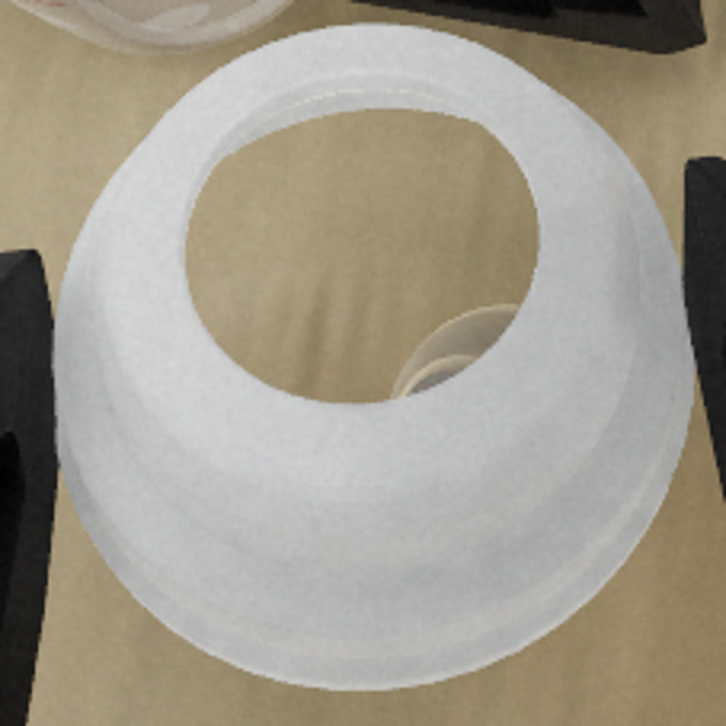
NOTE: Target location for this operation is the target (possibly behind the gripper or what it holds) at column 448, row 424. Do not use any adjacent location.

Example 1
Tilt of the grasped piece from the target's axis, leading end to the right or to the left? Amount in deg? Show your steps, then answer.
Leading end at (379, 353)
20 mm back along its center line: (366, 250)
If it were straight, that would be at (300, 335)
The difference has a component of 56.7 px to the right
At about 13.51 px/mm, that's 56.7 / 13.51 = 4.2 mm
Its back end leans asin(4.2 / 20) = 12° that way, so its leading end points to the left
=> 12° left

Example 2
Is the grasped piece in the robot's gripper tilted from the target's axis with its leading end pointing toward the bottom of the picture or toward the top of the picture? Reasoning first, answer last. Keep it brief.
Leading end at (379, 353)
20 mm back along its center line: (366, 250)
If it were straight, that would be at (300, 335)
The difference has a component of 85.4 px toward the top of the picture
At about 14.3 px/mm, that's 85.4 / 14.3 = 6.0 mm
Its back end leans asin(6.0 / 20) = 17° that way, so its leading end points toward the bottom of the picture
=> down

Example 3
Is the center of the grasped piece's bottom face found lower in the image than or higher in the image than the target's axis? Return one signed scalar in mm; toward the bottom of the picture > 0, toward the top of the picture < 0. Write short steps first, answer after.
Leading end at (379, 353), target at (448, 424)
Gap along the axis ≈ 12.8 mm
Pushed straight on, it lands at (418, 362)
Its miss has a component of 62.0 px toward the top of the picture
Scale that way ≈ 11.62 px/mm
Offset = 62.0 / 11.62 = 5.3 mm
=> -5.3

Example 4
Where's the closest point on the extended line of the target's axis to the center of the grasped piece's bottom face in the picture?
(411, 420)
